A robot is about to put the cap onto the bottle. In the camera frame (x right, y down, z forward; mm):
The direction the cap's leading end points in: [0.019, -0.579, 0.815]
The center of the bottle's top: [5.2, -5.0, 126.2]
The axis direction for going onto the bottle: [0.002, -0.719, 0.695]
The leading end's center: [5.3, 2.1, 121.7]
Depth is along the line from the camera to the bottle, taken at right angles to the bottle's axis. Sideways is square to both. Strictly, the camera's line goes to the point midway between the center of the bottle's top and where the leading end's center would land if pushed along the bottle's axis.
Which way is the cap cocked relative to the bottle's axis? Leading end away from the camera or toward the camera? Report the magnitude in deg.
Away, 11°
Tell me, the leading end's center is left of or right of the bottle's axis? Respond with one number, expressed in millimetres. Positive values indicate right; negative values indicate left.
0.1
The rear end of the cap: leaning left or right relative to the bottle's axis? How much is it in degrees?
0°
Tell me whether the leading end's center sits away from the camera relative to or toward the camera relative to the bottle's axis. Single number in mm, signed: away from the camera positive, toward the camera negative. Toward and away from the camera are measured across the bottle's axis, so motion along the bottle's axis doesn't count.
1.6
